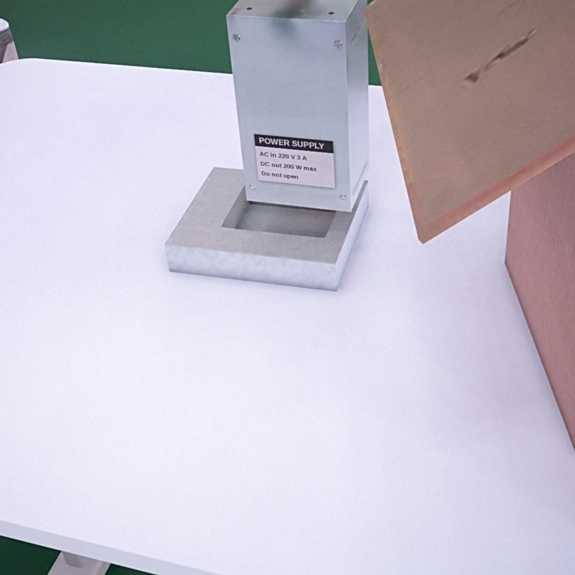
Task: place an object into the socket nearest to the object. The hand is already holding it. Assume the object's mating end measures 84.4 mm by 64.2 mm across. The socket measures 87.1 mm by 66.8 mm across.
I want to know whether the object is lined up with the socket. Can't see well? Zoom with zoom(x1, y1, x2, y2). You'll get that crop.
zoom(160, 0, 490, 330)
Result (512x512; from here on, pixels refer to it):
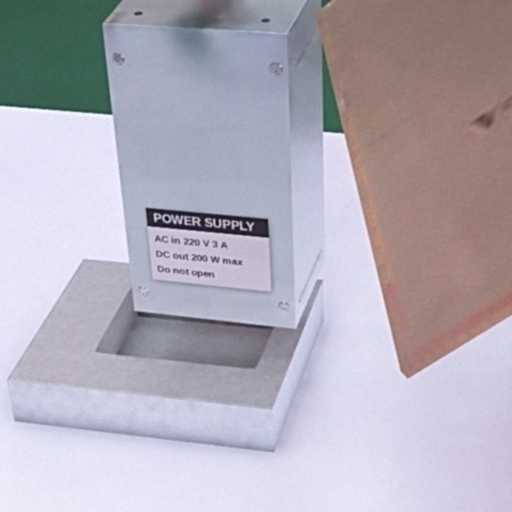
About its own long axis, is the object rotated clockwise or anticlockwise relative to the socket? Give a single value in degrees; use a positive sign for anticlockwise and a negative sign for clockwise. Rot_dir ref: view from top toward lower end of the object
-1
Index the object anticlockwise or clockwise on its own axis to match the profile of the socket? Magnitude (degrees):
anticlockwise, 1 degree
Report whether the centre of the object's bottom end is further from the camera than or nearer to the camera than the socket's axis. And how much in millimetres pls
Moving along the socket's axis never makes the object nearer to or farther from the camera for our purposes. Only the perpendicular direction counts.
nearer, 10.7 mm
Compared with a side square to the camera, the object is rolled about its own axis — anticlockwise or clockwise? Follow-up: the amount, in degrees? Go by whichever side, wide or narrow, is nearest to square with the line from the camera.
clockwise, 18 degrees
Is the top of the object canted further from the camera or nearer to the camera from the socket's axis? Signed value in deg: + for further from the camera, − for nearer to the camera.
0
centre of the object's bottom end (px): (231, 285)
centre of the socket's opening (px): (191, 324)
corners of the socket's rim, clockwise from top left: (132, 283), (286, 297), (256, 369), (93, 352)
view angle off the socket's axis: 56 degrees
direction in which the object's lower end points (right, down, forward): [0.07, 0.78, 0.62]
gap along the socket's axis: 28.9 mm
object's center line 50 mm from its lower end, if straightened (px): (225, 198)
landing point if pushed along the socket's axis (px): (234, 332)
